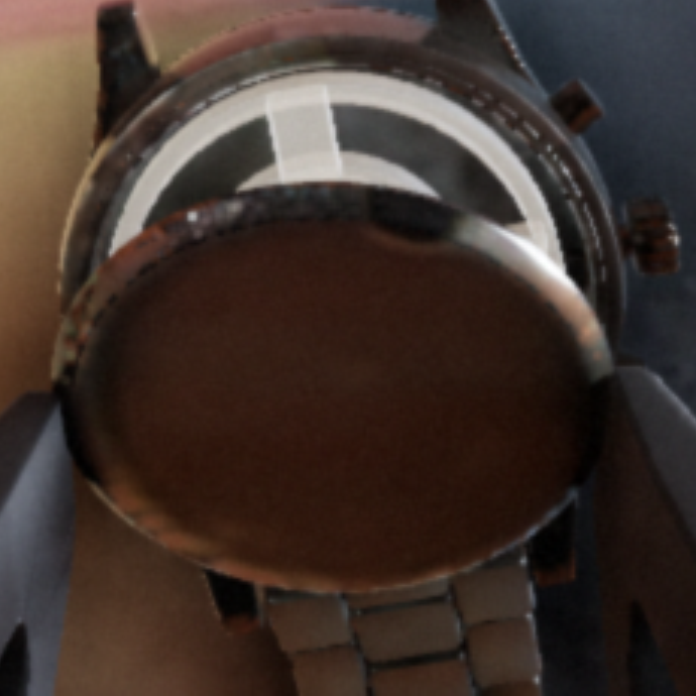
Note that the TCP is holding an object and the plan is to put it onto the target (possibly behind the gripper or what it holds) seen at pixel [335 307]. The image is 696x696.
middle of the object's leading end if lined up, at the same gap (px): [332, 377]
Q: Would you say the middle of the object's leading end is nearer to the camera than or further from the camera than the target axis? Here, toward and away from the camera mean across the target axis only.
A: further
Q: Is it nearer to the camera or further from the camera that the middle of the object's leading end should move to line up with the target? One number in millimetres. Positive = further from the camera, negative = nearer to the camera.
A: -1
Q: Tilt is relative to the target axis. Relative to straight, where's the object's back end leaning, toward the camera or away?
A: It's leaning away from the camera.
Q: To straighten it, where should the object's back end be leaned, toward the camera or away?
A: It should be leaned toward the camera.
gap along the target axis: 11 mm
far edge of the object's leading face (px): [327, 574]
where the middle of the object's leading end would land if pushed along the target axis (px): [335, 319]
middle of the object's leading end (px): [333, 390]
